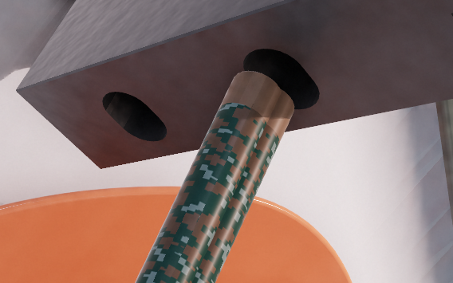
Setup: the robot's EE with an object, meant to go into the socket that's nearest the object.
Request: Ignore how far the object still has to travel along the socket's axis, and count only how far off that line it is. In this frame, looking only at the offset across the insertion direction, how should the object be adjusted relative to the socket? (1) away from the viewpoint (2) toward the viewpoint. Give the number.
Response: 1
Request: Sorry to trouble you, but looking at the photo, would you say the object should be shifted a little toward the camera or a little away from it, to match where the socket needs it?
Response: away
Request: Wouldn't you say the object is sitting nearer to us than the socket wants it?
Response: Yes
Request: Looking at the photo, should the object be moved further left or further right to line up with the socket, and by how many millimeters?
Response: Further right, 1.8 mm
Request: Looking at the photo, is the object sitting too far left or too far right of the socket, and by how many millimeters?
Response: Too far left, 1.8 mm
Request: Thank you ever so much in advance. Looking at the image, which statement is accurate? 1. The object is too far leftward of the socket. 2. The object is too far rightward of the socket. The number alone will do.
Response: 1
